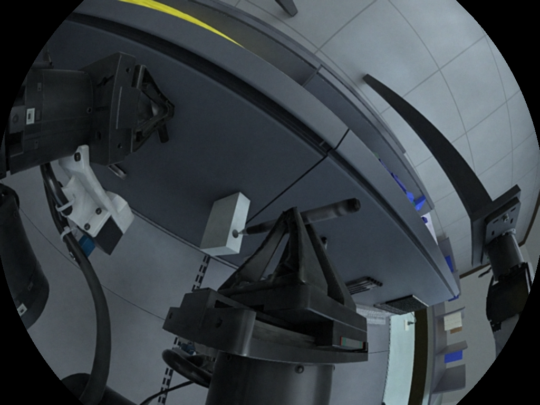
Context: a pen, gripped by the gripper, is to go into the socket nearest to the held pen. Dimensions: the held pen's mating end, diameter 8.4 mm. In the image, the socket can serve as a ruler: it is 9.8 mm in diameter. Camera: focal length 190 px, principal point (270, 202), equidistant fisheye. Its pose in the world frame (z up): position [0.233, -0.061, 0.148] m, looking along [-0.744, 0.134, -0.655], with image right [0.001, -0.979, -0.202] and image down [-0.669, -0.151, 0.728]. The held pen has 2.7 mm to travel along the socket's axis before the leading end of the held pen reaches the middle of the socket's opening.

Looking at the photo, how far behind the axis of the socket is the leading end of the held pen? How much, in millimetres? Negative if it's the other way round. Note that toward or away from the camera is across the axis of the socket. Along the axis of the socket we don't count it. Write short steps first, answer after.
Leading end at (237, 233), socket at (235, 233)
Gap along the axis ≈ 2.7 mm
Pushed straight in, it lands at (235, 233)
Its miss has a component of 0.3 px away from the viewer
Scale that way ≈ 0.62 px/mm
Offset = 0.3 / 0.62 = 0.5 mm
=> 0.5

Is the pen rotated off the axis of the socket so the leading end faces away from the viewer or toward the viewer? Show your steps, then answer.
If it were straight, the pen would be seen about 47° from end-on
It's seen about 31° from end-on
Its tail end leans 47 - 31 = 16° toward the viewer, so its leading end points away from the viewer
=> Away

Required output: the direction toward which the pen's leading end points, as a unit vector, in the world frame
[-0.70, 0.69, -0.17]

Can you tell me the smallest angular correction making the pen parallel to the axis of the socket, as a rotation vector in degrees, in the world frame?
[8, 5, -12]

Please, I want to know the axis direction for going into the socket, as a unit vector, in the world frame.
[-0.55, 0.83, 0.00]
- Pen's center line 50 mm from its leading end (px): (266, 227)
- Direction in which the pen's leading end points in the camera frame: [-0.65, 0.24, 0.72]
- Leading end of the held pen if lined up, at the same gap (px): (237, 233)
